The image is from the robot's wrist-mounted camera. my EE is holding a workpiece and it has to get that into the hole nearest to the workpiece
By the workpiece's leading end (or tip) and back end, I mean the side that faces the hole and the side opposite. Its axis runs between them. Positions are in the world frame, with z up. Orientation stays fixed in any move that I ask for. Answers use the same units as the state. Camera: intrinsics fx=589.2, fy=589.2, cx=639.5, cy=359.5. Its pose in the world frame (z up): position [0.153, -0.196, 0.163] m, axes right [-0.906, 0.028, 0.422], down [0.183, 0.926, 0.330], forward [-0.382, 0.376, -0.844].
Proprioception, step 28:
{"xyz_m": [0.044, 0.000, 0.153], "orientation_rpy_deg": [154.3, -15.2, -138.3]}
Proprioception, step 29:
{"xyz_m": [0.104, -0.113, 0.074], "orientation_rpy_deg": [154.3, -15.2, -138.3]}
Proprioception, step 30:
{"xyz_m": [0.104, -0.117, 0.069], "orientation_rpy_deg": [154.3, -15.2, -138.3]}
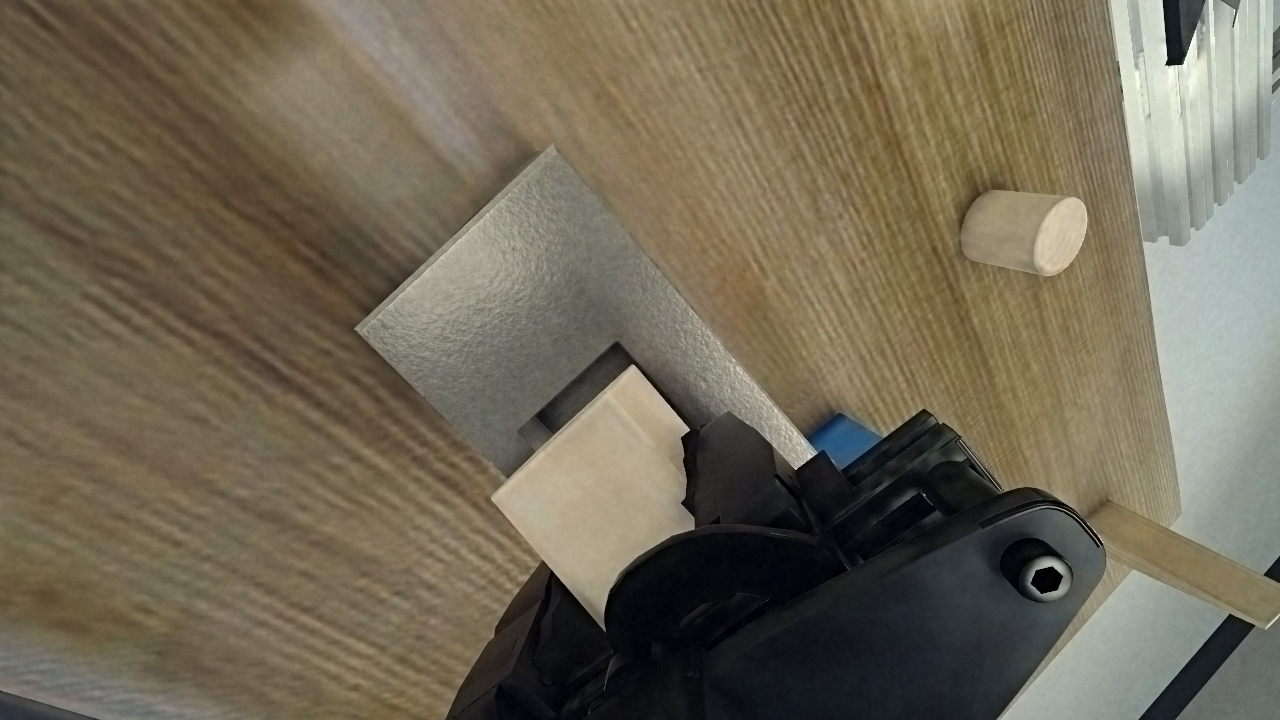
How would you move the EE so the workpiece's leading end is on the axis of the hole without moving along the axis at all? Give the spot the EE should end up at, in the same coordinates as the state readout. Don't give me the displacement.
[0.107, -0.121, 0.067]
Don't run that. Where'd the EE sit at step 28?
[0.044, 0.000, 0.153]
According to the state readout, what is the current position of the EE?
[0.104, -0.117, 0.069]
